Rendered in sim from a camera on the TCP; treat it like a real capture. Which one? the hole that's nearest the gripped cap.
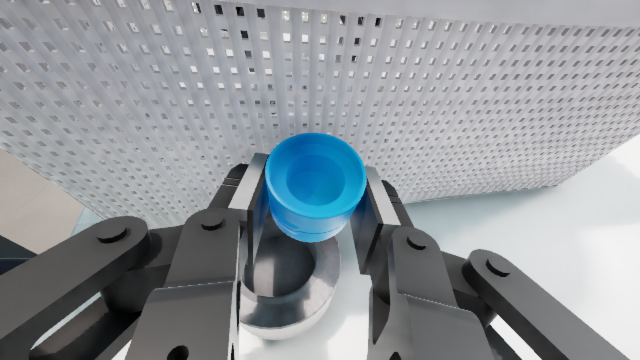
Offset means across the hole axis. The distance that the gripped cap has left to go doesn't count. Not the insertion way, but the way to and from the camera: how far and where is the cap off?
11.9 mm too far from the camera

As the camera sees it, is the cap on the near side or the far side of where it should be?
the far side

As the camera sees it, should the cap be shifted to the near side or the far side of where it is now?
the near side

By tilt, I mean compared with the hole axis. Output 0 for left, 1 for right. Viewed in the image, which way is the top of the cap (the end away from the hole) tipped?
1

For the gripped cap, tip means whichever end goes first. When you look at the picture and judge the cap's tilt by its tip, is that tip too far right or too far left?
The tip is too far left.

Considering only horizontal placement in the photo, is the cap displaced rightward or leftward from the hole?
It's displaced rightward.

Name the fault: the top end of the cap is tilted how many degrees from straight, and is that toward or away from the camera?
7 degrees toward the camera

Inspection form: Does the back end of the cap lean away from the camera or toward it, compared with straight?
The back end leans 7° toward the camera.
